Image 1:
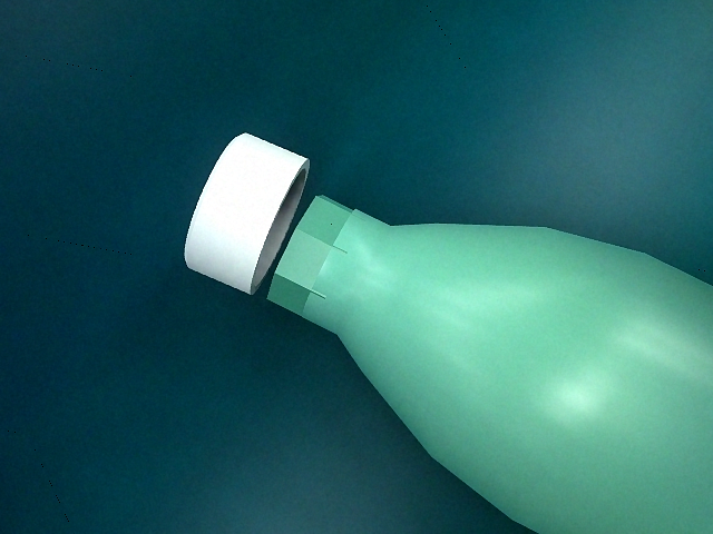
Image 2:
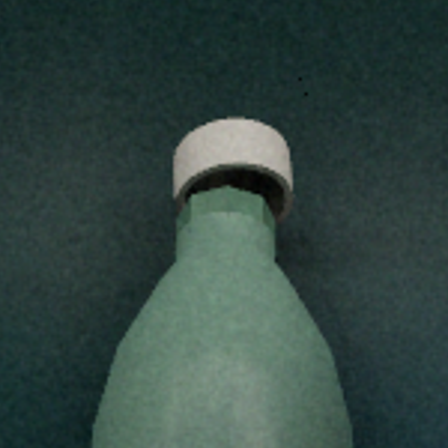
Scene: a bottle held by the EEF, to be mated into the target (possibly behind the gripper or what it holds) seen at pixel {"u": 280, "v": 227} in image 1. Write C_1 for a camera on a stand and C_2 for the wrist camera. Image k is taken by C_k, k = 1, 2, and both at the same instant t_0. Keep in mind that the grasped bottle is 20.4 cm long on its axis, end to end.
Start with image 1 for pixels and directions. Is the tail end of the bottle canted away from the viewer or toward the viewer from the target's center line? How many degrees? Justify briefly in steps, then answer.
Leading end at [295, 246]
50 mm back along its center line: [513, 354]
If it were straight, that would be at [518, 340]
The difference has a component of 1.1 px toward the viewer
At about 0.88 px/mm, that's 1.1 / 0.88 = 1.2 mm
Its tail end leans asin(1.2 / 50) = 1° that way, so its leading end points away from the viewer
Answer: 1 degree toward

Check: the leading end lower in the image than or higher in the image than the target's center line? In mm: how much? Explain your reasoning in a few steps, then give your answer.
Leading end at [295, 246], target at [280, 227]
Gap along the axis ≈ 4.3 mm
Pushed straight in, it lands at [276, 238]
Its miss has a component of 11.8 px toward the bottom of the picture
Scale that way ≈ 4.83 px/mm
Offset = 11.8 / 4.83 = 2.4 mm
Answer: 2.4 mm lower

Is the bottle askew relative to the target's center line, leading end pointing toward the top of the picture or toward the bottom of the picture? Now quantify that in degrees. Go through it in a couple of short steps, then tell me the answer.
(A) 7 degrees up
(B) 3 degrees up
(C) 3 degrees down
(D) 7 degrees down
Leading end at [295, 246]
50 mm back along its center line: [513, 354]
If it were straight, that would be at [518, 340]
The difference has a component of 14.0 px toward the bottom of the picture
At about 4.87 px/mm, that's 14.0 / 4.87 = 2.9 mm
Its tail end leans asin(2.9 / 50) = 3° that way, so its leading end points toward the top of the picture
Answer: B
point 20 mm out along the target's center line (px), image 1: [369, 264]
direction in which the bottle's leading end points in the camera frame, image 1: [-0.90, -0.44, 0.05]
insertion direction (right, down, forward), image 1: [-0.92, -0.39, 0.02]
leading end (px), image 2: [225, 219]
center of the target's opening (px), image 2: [234, 203]
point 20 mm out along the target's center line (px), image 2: [238, 267]
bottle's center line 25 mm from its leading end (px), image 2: [224, 300]
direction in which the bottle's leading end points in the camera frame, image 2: [0.03, -0.91, 0.41]
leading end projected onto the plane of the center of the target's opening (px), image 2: [225, 205]
